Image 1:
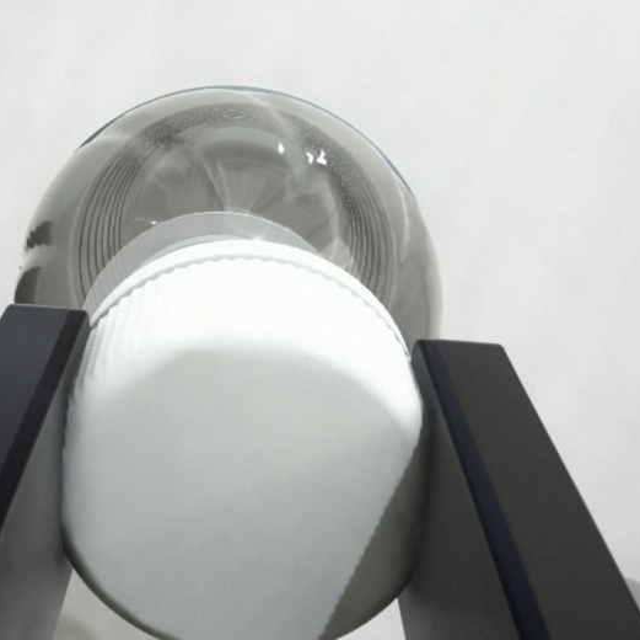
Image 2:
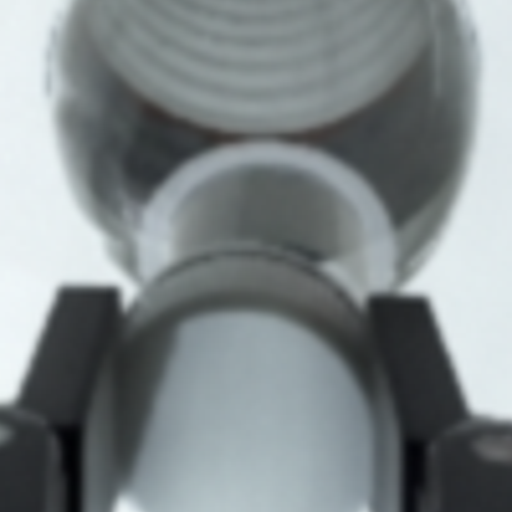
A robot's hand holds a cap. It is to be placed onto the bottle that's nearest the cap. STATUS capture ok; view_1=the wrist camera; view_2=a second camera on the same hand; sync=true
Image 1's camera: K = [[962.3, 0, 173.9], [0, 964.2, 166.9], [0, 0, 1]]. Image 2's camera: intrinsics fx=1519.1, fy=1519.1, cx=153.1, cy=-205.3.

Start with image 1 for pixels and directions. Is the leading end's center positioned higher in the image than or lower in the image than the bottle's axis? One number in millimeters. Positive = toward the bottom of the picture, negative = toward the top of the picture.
-1
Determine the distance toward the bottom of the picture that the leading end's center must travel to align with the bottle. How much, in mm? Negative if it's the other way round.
1
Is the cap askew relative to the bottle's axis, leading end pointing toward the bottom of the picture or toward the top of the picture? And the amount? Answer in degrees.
15° up
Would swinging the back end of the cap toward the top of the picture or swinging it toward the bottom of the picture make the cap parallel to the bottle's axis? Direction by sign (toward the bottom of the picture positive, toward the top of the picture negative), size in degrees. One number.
-15
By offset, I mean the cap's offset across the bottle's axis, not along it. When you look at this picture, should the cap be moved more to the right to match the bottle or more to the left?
left
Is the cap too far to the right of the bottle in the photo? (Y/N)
Y
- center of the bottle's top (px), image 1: [217, 358]
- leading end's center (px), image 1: [240, 401]
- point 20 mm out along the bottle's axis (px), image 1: [212, 405]
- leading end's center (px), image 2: [245, 375]
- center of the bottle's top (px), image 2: [266, 260]
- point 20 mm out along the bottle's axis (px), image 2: [268, 367]
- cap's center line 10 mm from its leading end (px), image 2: [243, 415]
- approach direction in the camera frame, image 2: [0.06, -0.31, 0.95]
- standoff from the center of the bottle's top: 20 mm
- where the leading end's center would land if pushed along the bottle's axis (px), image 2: [245, 264]
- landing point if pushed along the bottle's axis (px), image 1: [241, 353]
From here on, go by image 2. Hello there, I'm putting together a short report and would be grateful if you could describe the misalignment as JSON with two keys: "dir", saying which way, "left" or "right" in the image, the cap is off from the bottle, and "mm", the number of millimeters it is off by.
{"dir": "left", "mm": 3}
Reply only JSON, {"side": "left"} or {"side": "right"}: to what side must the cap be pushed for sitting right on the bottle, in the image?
{"side": "right"}
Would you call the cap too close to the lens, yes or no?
No
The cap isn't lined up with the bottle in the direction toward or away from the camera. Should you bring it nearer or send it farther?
Nearer
